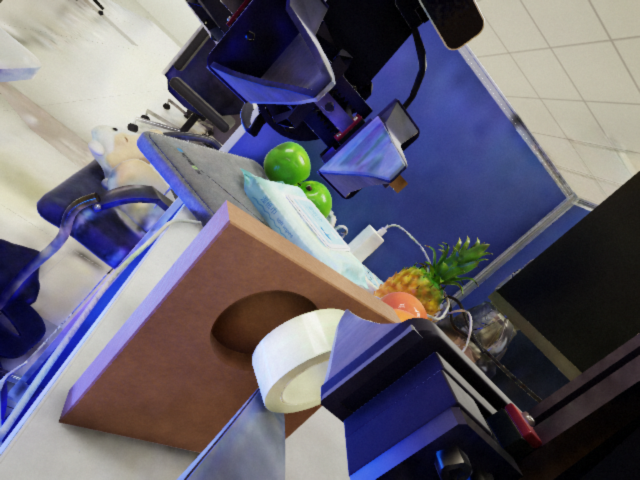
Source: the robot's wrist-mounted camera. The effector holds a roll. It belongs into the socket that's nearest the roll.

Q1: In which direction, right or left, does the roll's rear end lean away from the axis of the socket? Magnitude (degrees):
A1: 7° right
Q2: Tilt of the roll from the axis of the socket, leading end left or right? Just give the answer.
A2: left
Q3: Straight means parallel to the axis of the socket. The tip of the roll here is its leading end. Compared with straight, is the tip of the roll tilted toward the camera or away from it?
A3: The tip is tilted 13° toward the camera.
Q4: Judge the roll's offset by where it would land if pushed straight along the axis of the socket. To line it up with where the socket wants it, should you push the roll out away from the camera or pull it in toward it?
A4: Push out
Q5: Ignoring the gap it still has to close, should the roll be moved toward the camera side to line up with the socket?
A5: No
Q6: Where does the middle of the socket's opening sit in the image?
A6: [268, 333]
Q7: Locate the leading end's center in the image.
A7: [304, 343]
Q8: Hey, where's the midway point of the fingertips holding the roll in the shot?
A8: [306, 351]
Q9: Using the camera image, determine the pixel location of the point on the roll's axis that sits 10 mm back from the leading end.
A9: [314, 363]
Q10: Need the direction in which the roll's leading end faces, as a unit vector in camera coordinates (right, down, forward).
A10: [-0.39, -0.66, 0.64]
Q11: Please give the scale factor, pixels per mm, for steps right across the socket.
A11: 2.3
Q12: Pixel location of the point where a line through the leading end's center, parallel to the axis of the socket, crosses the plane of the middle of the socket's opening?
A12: [298, 322]
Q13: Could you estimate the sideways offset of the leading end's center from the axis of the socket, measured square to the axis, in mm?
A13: 14
